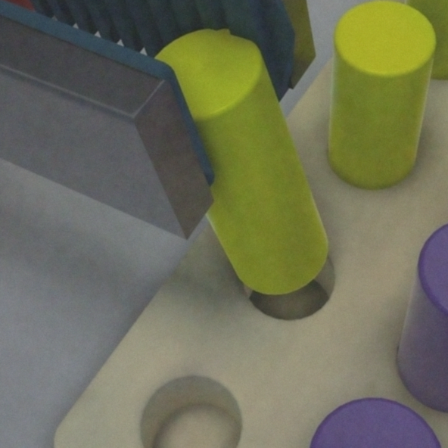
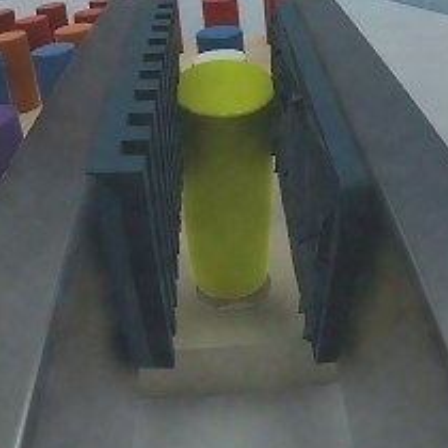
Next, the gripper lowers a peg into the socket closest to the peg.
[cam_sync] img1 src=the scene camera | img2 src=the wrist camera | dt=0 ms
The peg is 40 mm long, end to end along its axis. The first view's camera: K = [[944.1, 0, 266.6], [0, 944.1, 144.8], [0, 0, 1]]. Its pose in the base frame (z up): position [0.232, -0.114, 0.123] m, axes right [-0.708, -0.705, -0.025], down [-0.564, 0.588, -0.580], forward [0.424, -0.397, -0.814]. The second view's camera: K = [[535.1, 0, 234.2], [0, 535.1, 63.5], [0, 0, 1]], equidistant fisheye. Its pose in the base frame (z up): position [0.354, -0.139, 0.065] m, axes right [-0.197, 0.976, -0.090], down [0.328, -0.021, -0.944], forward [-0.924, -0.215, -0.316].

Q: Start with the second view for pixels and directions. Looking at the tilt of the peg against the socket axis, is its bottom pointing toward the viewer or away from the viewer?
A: away
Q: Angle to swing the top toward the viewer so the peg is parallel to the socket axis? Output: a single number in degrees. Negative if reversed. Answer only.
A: -12
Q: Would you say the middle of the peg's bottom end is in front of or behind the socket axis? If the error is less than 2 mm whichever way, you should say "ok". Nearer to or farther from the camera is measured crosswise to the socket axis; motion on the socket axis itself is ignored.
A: ok
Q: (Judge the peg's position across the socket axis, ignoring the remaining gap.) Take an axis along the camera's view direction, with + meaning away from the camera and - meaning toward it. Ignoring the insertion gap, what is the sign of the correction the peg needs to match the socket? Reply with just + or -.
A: +
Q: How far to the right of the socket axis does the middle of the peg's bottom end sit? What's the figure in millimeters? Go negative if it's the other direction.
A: -0.4
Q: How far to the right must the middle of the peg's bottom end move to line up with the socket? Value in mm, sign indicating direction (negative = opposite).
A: 0.4
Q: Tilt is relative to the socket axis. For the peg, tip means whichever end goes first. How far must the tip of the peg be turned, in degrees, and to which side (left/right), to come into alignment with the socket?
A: 3 degrees, right
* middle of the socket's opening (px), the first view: (288,276)
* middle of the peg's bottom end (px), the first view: (281,252)
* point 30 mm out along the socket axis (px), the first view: (287,164)
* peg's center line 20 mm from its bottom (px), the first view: (246,173)
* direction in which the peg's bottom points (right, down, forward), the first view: [0.24, 0.61, 0.76]
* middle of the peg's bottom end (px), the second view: (229,268)
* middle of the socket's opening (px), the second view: (233,283)
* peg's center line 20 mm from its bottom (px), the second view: (226,191)
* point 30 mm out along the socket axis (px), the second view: (217,147)
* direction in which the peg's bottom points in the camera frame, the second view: [0.01, 0.86, 0.51]
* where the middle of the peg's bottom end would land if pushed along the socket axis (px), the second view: (232,289)
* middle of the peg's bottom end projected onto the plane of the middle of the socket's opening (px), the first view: (281,270)
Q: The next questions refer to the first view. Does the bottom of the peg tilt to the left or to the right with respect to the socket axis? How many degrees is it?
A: 12° right
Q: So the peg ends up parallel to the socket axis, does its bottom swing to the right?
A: no
